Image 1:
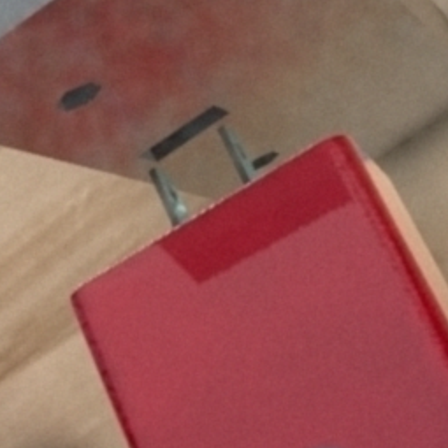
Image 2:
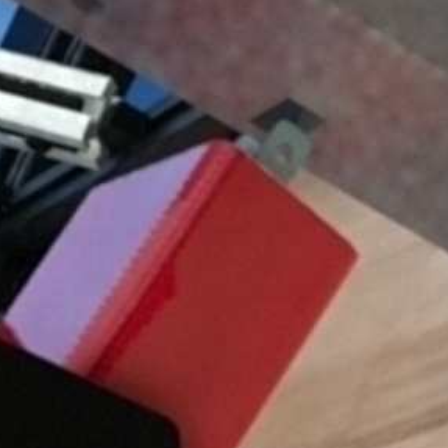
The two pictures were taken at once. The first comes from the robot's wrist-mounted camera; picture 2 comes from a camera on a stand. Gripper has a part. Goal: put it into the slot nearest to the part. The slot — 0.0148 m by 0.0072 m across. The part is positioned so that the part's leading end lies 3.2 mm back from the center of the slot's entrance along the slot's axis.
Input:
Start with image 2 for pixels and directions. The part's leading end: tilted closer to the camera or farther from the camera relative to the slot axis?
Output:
Farther
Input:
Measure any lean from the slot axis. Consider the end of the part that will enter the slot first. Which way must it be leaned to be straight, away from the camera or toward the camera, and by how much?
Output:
Toward the camera, 2.4°
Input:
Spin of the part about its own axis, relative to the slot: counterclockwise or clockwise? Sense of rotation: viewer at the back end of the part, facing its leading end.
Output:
Clockwise
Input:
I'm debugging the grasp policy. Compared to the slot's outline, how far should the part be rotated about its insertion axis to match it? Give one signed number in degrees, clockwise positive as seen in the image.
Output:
-4.3°
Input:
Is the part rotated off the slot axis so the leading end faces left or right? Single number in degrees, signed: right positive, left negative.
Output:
9.0
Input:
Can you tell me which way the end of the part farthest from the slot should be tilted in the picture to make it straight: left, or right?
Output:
Right
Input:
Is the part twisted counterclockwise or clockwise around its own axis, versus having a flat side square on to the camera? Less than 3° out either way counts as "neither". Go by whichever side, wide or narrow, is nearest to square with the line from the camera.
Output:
Clockwise
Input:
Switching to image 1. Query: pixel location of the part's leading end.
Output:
[192, 151]
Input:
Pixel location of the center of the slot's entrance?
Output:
[184, 134]
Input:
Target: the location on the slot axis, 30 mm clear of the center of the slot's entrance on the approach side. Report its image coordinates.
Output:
[274, 299]
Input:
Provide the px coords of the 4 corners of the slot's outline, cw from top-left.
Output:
[137, 156], [213, 105], [231, 112], [156, 162]
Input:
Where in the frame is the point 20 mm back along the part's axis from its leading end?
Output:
[242, 258]
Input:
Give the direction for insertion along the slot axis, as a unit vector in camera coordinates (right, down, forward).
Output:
[-0.46, -0.84, 0.28]
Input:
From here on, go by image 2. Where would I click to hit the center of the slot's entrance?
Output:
[288, 121]
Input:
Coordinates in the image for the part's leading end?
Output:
[277, 138]
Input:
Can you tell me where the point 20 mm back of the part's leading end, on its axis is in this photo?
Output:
[207, 243]
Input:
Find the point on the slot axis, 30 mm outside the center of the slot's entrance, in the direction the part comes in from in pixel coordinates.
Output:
[210, 297]
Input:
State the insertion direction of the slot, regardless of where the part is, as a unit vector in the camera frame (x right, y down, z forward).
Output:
[0.40, -0.86, 0.31]
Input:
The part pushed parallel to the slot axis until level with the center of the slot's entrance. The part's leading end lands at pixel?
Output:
[285, 119]
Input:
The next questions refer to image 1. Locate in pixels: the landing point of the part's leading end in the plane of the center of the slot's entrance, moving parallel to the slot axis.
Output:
[182, 134]
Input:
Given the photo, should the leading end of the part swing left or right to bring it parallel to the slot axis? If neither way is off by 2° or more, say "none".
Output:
Left
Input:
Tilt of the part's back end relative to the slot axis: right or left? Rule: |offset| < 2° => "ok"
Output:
Left
